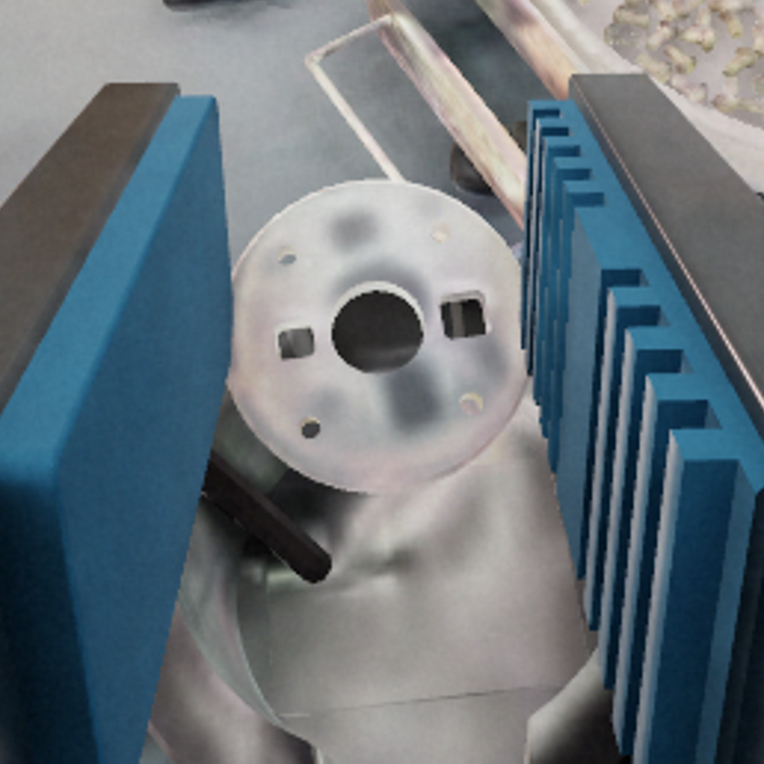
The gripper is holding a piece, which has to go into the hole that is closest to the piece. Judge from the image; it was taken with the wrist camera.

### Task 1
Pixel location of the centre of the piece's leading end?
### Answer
(377, 334)
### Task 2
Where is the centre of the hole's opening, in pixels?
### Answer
(392, 503)
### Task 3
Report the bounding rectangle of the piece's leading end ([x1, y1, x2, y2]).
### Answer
[223, 189, 531, 493]
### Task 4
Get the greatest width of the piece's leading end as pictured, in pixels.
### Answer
310
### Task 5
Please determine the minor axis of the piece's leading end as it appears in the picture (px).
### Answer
302
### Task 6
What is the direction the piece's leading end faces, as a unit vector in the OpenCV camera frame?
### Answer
[0.04, 0.30, 0.95]
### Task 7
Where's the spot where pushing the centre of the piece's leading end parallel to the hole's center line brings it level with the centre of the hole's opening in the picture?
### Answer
(385, 367)
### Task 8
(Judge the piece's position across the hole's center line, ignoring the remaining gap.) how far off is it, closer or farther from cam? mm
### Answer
farther, 12.0 mm
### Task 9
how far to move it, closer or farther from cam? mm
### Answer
closer, 12.0 mm
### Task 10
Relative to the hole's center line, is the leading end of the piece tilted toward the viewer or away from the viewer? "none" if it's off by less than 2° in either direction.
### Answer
Away
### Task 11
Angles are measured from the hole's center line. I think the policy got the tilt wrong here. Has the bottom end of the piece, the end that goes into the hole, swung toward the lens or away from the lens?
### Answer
away
